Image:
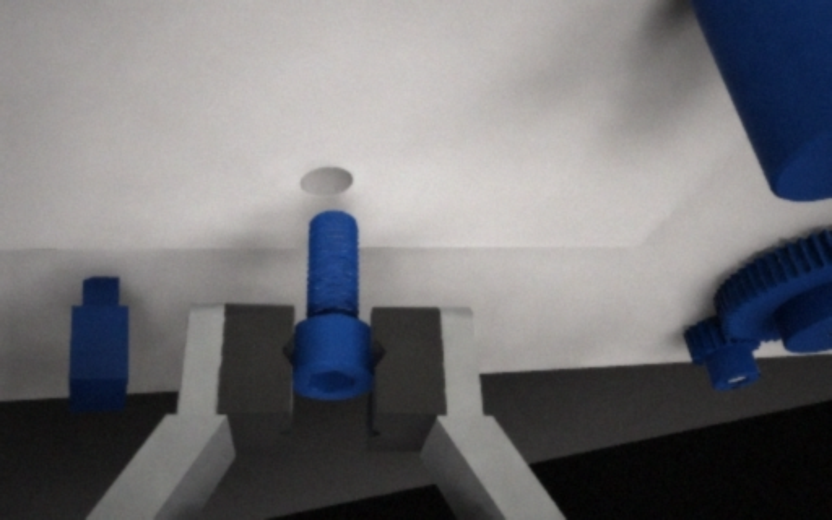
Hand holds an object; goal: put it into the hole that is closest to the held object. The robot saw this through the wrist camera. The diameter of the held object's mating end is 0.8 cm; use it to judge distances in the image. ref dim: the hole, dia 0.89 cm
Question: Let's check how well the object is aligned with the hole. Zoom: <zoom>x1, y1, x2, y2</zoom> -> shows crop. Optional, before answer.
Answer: <zoom>160, 100, 470, 410</zoom>
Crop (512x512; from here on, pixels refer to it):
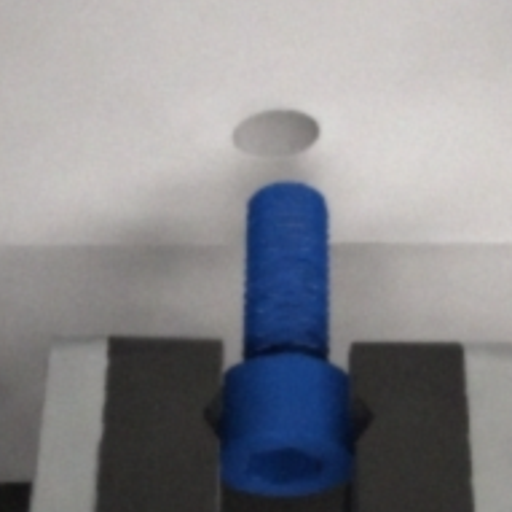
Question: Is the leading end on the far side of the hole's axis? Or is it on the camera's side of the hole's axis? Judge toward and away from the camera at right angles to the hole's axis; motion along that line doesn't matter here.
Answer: Camera's side
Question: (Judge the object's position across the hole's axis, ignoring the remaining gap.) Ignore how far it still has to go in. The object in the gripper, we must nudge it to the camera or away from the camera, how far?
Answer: Away from the camera, 3 mm.
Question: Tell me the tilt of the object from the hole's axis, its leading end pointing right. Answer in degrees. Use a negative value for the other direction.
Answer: 7
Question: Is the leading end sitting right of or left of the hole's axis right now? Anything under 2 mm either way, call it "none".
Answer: none
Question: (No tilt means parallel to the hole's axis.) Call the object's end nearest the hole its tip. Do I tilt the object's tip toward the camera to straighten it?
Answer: Yes.
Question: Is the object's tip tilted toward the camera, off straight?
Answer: No.
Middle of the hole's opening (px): (276, 136)
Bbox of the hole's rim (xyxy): [233, 111, 318, 160]
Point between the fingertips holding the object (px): (285, 352)
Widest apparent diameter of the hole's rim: 86 px
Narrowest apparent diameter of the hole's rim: 48 px
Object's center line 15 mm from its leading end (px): (286, 337)
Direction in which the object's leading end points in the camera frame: [-0.05, -0.83, 0.56]
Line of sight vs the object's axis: 54 degrees
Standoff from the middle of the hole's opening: 10 mm
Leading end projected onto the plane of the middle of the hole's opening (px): (276, 119)
